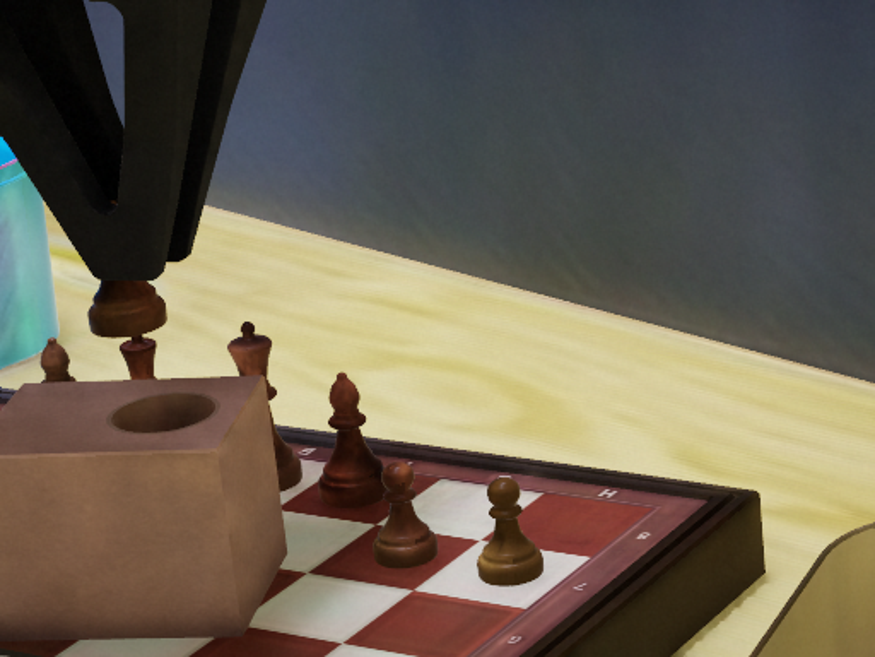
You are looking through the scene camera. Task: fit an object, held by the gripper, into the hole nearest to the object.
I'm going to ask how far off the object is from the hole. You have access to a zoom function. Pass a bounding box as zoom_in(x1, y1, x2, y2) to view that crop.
zoom_in(10, 210, 280, 480)
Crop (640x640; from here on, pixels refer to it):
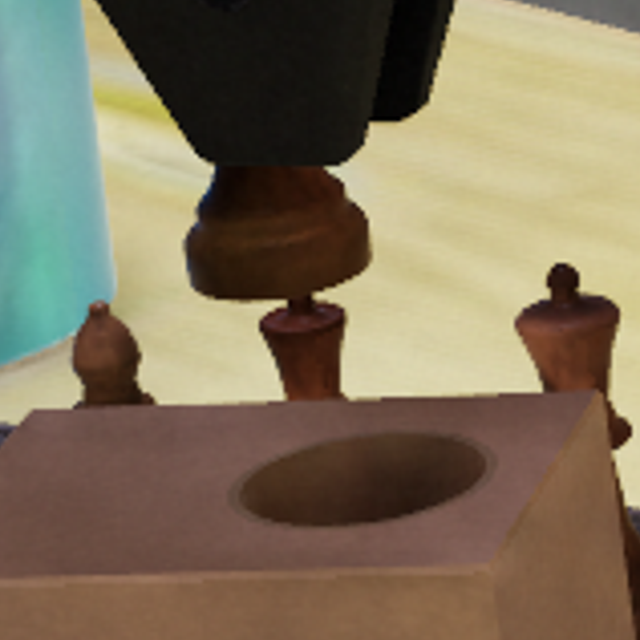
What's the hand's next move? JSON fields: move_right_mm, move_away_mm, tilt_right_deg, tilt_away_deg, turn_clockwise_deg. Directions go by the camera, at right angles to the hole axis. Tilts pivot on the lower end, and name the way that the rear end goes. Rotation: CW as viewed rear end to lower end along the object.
{"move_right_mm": 4.3, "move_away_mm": -10.4, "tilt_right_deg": 0, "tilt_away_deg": -1, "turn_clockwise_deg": 0}
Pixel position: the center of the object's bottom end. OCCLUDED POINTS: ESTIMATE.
(281, 273)
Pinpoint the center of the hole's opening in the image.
(363, 479)
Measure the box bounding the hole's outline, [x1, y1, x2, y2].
[239, 434, 486, 526]
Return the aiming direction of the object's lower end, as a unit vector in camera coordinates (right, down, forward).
[0.11, 0.94, 0.31]
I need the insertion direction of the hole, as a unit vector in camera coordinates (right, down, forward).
[0.10, 0.94, 0.33]
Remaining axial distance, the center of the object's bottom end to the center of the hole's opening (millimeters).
15.4 mm
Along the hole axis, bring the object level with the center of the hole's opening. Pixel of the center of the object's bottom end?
(306, 444)
